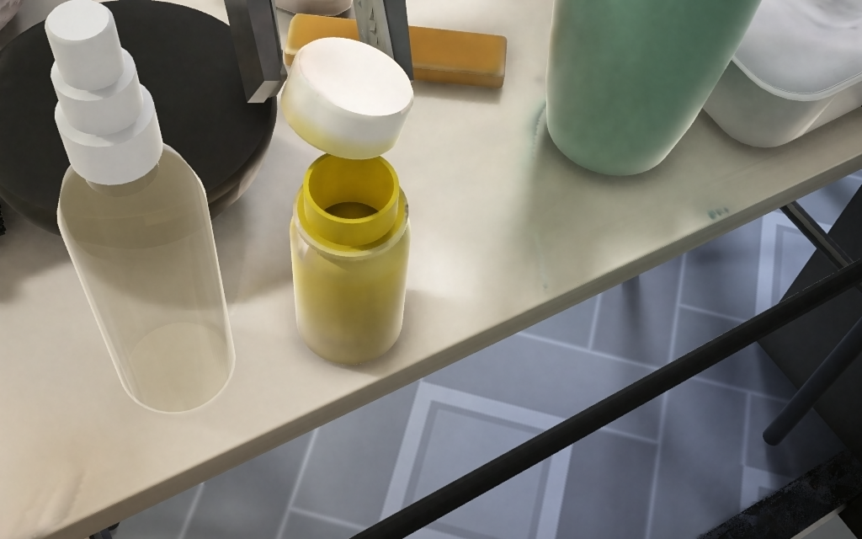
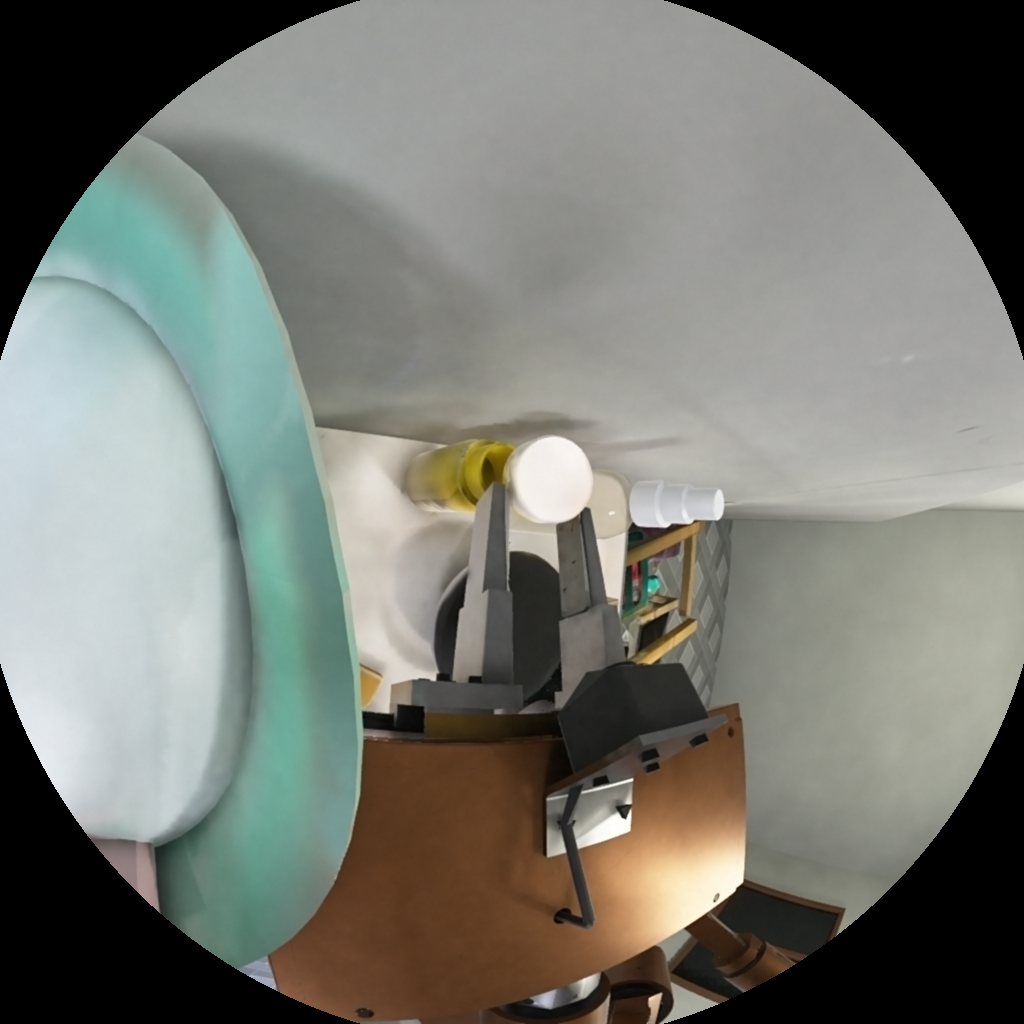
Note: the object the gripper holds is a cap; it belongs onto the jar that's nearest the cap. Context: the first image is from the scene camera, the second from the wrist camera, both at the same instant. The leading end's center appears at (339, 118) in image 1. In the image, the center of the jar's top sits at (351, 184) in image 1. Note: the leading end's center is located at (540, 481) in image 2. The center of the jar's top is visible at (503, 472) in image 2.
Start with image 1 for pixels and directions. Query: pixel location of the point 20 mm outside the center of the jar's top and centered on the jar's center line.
(352, 135)
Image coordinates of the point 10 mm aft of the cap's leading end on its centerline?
(351, 87)
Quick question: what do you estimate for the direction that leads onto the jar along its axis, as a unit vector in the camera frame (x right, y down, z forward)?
[-0.07, 0.55, 0.83]
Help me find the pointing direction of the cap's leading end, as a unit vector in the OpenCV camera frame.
[-0.35, 0.64, 0.68]
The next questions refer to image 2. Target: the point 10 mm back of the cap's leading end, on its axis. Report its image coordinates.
(552, 479)
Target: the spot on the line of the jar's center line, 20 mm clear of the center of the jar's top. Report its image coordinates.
(535, 469)
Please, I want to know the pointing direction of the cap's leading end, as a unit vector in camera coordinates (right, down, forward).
[-0.33, 0.00, 0.94]
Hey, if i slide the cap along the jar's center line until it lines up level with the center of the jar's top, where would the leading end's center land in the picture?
(505, 484)
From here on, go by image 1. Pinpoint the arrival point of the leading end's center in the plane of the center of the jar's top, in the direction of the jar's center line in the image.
(340, 173)
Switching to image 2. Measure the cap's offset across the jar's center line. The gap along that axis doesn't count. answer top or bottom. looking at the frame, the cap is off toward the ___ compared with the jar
bottom
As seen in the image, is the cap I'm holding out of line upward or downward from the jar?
downward
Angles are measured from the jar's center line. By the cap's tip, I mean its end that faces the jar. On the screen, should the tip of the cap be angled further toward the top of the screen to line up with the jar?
Yes
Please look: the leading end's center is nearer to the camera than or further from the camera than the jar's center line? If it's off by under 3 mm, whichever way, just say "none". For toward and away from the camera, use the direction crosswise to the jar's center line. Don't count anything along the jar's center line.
none
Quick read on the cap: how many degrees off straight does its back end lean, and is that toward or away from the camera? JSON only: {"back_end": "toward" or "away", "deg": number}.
{"back_end": "toward", "deg": 19}
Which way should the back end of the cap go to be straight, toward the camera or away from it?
Away from the camera, by 19°.
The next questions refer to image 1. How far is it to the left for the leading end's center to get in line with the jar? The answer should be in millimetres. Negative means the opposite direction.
-3.1
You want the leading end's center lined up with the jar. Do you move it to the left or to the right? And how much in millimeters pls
Right, 3.1 mm
